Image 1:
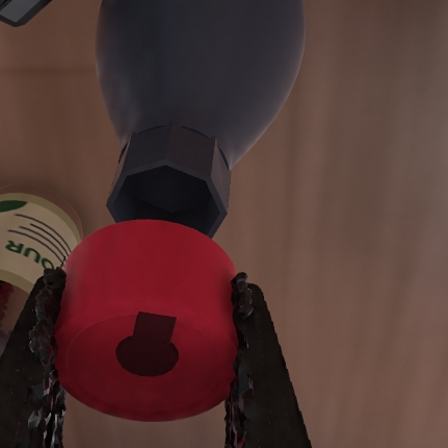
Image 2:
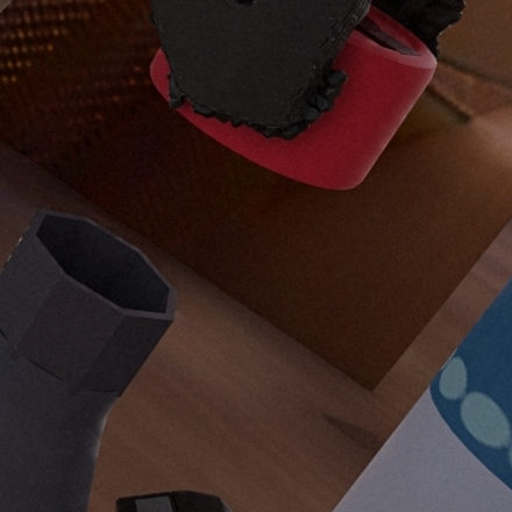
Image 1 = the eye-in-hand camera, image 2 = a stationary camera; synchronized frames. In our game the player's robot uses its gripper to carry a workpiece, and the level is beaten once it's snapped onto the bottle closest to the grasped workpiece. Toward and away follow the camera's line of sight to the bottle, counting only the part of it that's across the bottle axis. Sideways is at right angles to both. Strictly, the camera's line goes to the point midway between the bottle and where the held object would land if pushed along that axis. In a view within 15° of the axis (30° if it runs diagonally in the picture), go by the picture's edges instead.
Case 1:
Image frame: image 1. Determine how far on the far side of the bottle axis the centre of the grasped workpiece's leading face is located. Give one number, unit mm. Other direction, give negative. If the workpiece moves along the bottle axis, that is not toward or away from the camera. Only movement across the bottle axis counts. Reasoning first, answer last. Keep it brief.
Image 1: leading end at (150, 284), bottle at (165, 209)
Image 2: leading end at (253, 121), bottle at (103, 261)
Let g be the gap along the axis, d the offset away from image 1's camera, and s the offset to the right in image 1
s ≈ -0.2 mm
In image 1 it looks 13.9 mm out along the axis: 0.63 g + 0.77 d = 13.9
In image 2 it looks 27.3 mm out along the axis: 0.93 g + 0.16 d - 0.34 s = 27.3
Solving: g = 30.5 mm, d = -6.9 mm
Answer: -6.9
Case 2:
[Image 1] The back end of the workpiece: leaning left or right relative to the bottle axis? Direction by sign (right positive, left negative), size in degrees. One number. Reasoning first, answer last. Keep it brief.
Leading end at (150, 284)
10 mm back along its center line: (147, 326)
If it were straight, that would be at (142, 325)
The difference has a component of 5.0 px right
At about 5.84 px/mm, that's 5.0 / 5.84 = 0.9 mm
Its back end leans asin(0.9 / 10) = 5° that way, so its leading end points left
Answer: +5
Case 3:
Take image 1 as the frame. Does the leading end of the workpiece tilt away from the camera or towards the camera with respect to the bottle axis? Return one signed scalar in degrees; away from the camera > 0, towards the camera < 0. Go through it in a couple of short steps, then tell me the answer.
Leading end at (150, 284)
10 mm back along its center line: (147, 326)
If it were straight, that would be at (142, 325)
The difference has a component of 0.3 px away from the camera
At about 3.91 px/mm, that's 0.3 / 3.91 = 0.1 mm
Its back end leans asin(0.1 / 10) = 1° that way, so its leading end points towards the camera
Answer: -1
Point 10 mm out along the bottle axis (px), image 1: (159, 239)
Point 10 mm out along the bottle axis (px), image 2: (138, 209)
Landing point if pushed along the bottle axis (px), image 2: (137, 293)
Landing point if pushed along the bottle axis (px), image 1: (169, 183)
